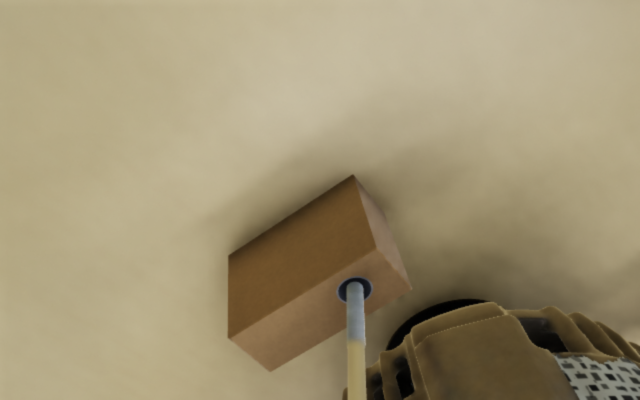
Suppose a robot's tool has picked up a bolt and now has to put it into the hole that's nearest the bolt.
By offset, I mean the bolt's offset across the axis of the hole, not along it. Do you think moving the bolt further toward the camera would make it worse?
Yes
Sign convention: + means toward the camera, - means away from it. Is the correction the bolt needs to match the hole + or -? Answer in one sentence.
The correction is -.
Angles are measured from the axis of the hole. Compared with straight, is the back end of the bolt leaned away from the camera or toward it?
Toward the camera
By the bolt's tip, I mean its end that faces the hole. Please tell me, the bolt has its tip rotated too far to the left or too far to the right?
Too far to the right.
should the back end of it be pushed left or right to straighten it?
right
